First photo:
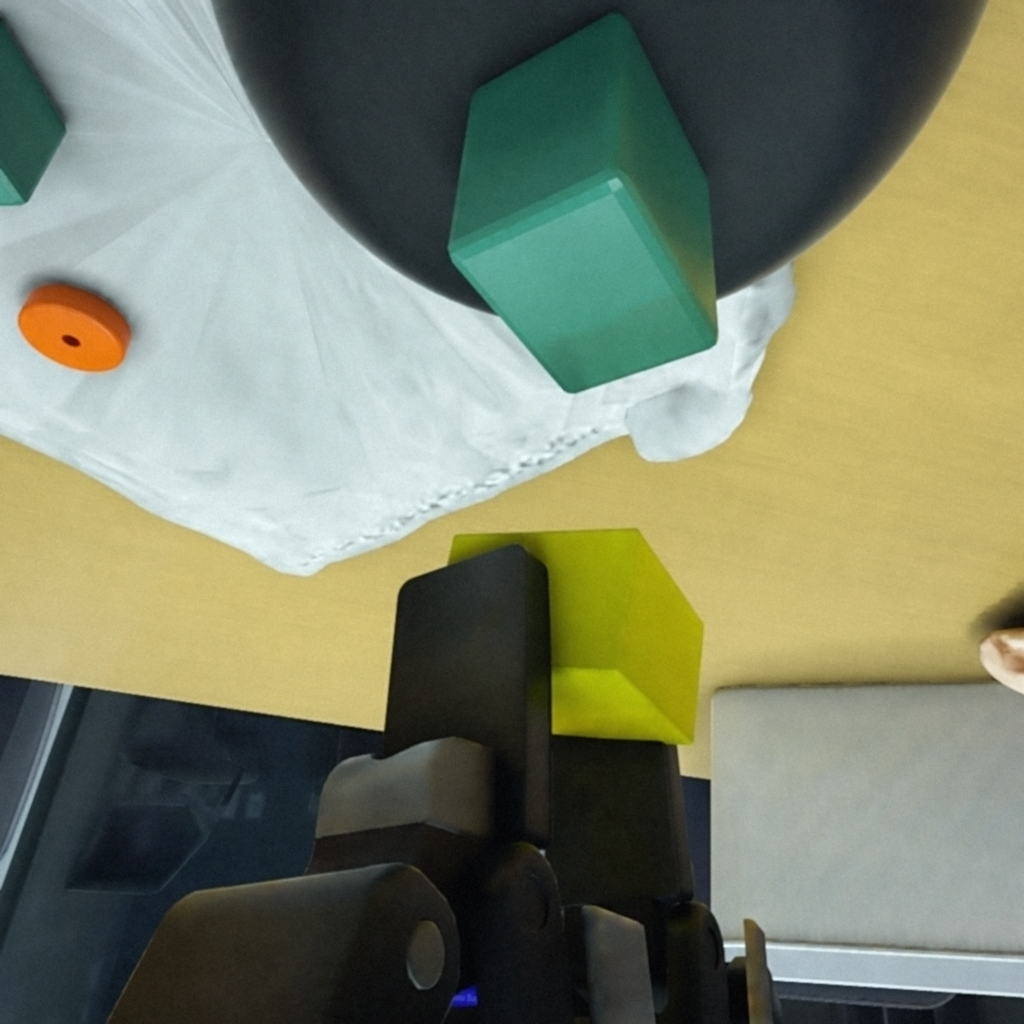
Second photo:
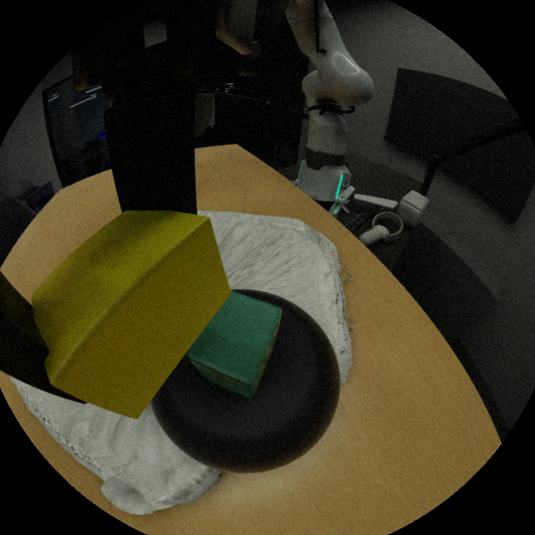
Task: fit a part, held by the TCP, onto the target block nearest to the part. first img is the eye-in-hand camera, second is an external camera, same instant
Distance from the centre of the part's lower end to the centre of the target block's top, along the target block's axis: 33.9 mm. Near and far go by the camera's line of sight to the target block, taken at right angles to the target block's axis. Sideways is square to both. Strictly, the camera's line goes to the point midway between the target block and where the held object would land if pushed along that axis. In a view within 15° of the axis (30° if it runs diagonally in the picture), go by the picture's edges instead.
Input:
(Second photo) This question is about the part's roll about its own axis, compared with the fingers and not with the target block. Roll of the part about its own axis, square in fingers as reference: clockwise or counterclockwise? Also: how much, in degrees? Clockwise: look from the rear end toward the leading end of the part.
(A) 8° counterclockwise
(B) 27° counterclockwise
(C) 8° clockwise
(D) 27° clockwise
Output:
C

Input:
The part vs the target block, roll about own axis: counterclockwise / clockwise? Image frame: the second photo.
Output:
clockwise

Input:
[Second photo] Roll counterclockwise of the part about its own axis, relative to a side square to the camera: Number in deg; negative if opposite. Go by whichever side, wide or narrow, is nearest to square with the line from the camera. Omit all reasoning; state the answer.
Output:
6

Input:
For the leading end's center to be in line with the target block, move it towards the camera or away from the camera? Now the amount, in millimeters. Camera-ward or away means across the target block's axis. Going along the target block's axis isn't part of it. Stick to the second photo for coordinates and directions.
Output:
away, 5 mm

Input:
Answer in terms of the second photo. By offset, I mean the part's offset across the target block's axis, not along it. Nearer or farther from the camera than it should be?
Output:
nearer

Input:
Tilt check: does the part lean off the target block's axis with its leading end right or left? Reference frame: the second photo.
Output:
right

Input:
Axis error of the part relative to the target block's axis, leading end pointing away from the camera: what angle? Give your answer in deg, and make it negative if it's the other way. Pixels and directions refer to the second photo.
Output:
-6

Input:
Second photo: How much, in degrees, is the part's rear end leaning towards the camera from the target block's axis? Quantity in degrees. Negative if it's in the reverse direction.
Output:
-6

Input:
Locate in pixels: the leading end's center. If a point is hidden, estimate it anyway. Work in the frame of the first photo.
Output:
[585, 580]

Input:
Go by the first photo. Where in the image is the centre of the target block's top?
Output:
[588, 306]

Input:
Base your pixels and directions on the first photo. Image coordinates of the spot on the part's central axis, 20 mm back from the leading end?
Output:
[565, 704]

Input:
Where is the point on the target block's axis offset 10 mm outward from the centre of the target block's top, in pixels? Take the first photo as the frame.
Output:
[587, 356]

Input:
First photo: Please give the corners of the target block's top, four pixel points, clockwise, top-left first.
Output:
[443, 257], [619, 177], [721, 350], [566, 400]

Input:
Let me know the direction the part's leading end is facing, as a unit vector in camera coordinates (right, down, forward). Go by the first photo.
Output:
[0.19, -0.88, 0.43]

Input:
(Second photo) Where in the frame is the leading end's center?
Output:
[145, 323]

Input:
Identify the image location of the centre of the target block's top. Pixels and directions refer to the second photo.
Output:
[236, 330]

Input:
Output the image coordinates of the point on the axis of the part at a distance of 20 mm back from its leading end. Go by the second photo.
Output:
[97, 261]

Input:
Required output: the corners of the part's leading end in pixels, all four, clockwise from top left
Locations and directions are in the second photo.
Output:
[159, 262], [233, 293], [138, 421], [82, 344]

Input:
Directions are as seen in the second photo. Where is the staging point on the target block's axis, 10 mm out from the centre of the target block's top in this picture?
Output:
[234, 318]

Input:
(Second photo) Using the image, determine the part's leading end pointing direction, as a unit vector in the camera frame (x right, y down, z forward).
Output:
[0.07, 0.72, 0.69]

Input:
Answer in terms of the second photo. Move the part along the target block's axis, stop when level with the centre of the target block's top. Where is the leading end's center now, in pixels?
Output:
[184, 366]

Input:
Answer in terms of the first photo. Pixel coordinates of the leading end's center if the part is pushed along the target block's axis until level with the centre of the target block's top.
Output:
[591, 410]

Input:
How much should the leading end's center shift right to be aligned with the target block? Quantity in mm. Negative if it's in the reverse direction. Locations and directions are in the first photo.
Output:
-1
